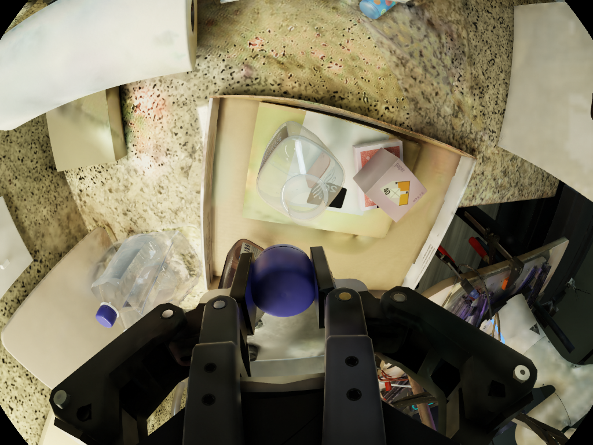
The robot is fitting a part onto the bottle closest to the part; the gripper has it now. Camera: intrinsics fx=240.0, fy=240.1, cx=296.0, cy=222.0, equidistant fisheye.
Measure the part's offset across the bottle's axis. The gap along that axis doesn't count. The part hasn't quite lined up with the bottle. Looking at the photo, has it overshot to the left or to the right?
It has overshot to the left.

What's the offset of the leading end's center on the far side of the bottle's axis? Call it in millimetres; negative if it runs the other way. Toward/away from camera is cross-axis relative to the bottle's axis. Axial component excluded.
12.4

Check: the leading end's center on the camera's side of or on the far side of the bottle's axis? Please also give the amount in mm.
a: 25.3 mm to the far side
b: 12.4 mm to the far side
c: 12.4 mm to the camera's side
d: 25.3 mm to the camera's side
b

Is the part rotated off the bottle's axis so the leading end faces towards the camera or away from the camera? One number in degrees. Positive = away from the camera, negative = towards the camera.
10

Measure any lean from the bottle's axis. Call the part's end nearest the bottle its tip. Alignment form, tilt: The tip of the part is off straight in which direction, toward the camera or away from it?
The tip is off straight by 10° away from the camera.

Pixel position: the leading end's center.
(282, 268)

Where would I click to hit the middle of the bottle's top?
(307, 209)

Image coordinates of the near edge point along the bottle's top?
(305, 192)

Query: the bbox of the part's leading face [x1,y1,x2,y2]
[254, 242, 311, 291]

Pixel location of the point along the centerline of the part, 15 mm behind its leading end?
(283, 285)

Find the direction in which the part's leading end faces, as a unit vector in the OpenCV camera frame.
[-0.06, -0.35, 0.94]

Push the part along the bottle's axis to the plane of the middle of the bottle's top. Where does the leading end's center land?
(282, 229)

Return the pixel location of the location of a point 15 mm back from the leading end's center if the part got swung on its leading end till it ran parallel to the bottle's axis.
(283, 290)
